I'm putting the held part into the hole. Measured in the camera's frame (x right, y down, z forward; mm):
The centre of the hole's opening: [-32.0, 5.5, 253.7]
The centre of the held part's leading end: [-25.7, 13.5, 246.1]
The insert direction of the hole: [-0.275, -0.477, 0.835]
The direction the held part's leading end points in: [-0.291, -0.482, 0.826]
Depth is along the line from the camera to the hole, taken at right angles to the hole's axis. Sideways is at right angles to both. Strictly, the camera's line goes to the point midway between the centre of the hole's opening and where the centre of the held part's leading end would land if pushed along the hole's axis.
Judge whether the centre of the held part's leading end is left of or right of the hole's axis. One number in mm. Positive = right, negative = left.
2
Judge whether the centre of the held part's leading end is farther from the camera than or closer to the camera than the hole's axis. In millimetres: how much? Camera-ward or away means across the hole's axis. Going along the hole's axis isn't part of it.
Farther, 4 mm
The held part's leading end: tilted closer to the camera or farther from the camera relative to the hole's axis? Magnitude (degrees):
Closer, 1°
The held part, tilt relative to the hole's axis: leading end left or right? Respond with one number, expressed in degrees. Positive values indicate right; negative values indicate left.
-1
